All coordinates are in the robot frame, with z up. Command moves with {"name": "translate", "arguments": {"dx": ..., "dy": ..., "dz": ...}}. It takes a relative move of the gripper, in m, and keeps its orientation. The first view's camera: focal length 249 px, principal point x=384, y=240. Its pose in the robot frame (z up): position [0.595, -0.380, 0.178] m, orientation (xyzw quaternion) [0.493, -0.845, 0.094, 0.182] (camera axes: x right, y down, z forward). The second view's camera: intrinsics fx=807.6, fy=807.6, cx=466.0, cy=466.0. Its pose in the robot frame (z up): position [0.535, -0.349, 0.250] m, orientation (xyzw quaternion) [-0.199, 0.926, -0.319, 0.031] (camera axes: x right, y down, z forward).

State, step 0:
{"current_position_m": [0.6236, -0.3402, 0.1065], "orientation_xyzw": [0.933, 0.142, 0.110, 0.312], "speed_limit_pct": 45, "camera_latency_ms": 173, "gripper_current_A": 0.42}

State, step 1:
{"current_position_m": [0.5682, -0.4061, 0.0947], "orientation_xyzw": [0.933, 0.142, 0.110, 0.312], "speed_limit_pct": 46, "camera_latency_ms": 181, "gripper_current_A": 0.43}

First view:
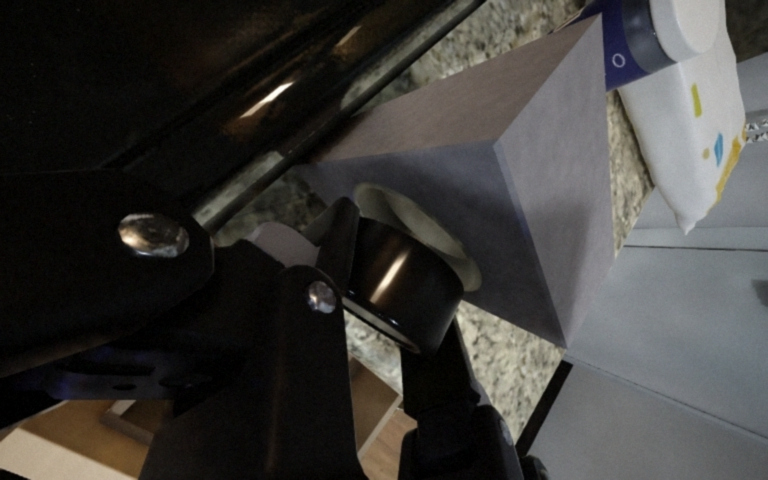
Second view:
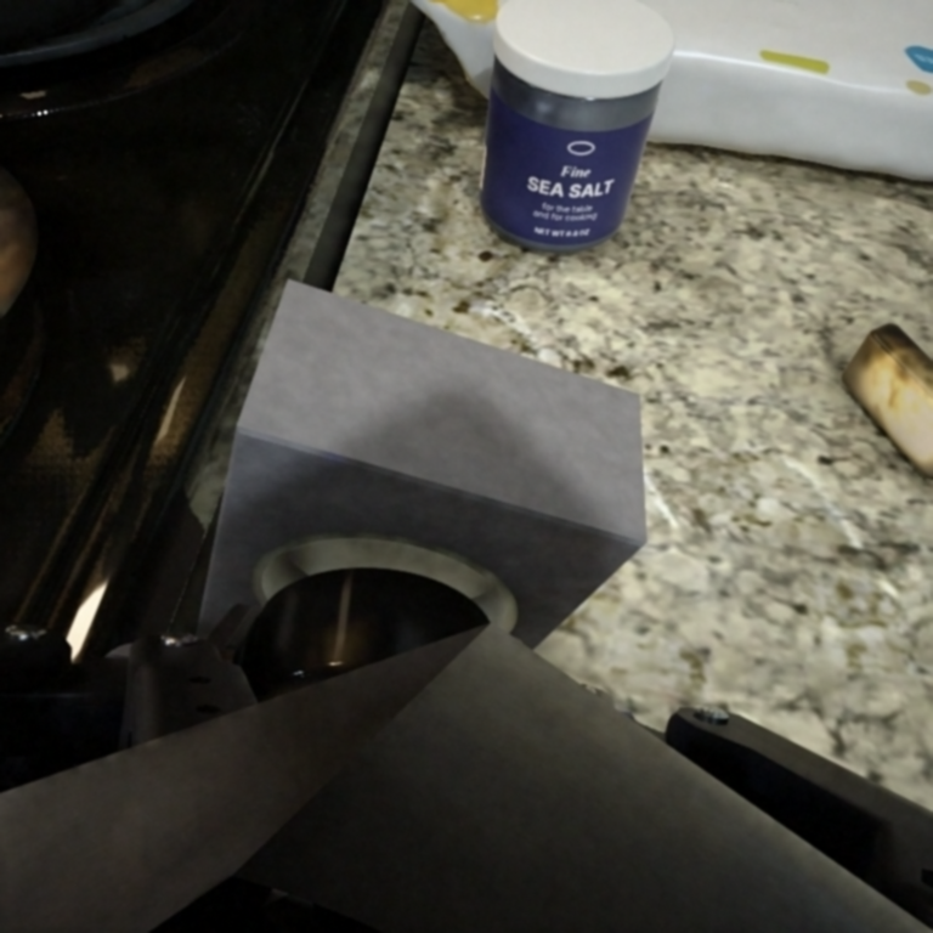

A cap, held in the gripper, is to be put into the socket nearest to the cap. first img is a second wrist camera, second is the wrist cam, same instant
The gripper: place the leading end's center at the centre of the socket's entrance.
{"name": "translate", "arguments": {"dx": 0.0028, "dy": -0.0087, "dz": -0.0030}}
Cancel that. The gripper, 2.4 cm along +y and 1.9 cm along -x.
{"name": "translate", "arguments": {"dx": -0.0190, "dy": 0.0240, "dz": 0.0000}}
